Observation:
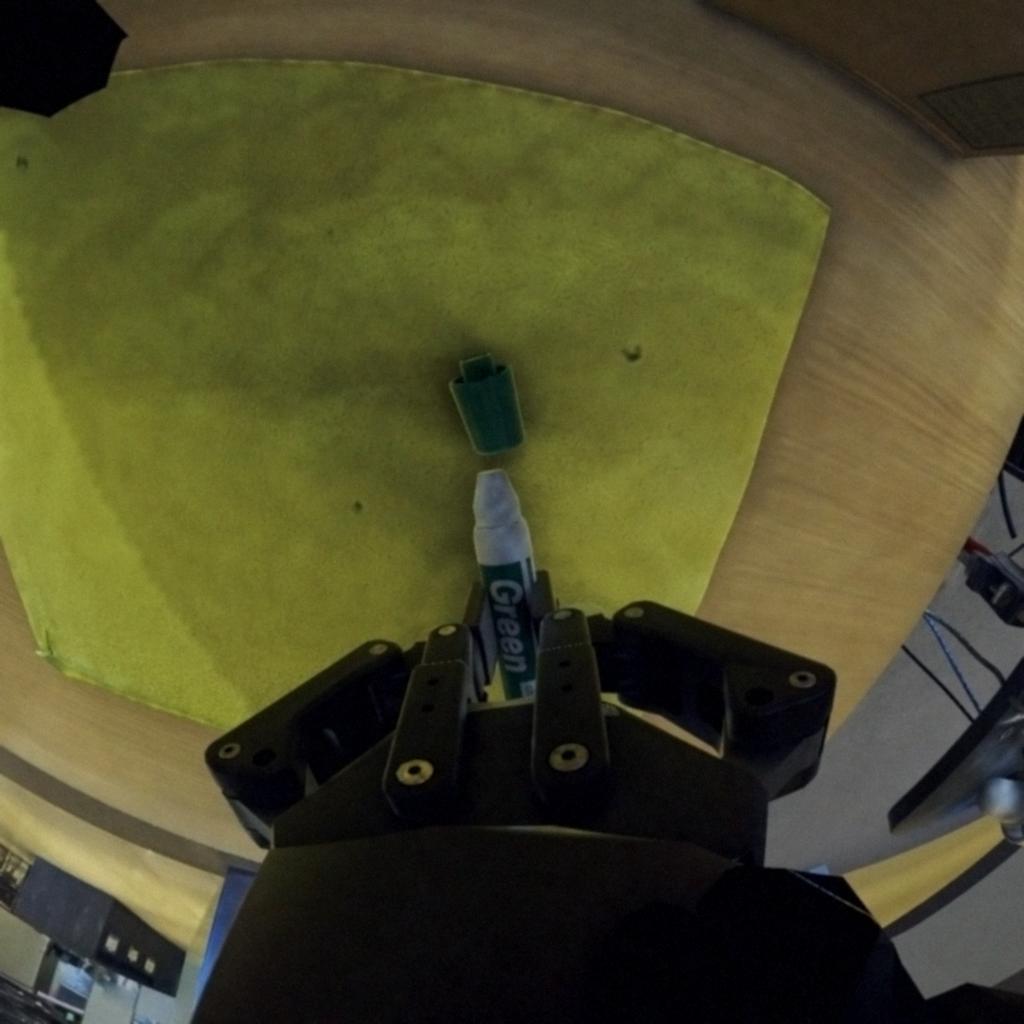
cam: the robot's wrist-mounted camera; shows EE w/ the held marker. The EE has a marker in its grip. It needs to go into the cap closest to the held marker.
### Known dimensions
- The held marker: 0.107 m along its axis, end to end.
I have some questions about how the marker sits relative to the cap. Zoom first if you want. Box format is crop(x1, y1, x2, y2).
crop(380, 380, 610, 610)
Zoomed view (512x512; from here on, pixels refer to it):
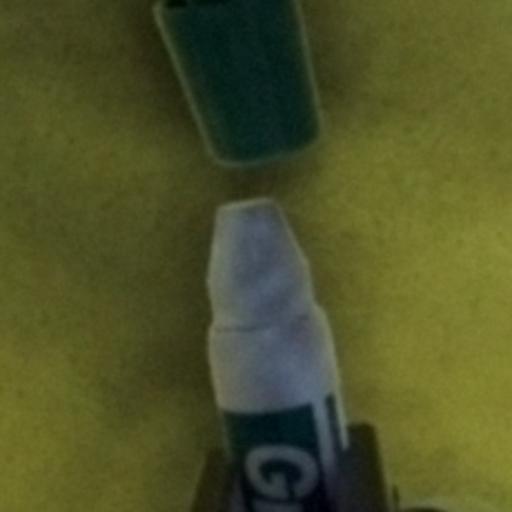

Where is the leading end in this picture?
(245, 203)

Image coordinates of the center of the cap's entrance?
(267, 142)

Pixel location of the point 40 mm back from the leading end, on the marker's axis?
(292, 470)

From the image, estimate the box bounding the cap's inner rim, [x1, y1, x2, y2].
[216, 121, 318, 165]

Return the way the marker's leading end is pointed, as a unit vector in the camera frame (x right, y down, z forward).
[-0.16, -0.97, -0.19]

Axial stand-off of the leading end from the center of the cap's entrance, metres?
0.0072 m

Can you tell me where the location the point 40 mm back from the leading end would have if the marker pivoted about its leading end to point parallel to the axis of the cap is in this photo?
(316, 431)

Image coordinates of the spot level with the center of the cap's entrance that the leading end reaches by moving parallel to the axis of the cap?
(231, 156)

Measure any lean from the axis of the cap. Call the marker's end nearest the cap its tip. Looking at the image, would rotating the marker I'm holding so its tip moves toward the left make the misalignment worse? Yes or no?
No

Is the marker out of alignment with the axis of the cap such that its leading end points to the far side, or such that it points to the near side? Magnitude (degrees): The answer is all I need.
far side, 16°

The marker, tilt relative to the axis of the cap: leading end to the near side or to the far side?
far side

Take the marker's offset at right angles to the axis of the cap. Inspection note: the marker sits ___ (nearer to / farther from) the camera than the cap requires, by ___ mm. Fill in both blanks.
Nearer to, 1.6 mm
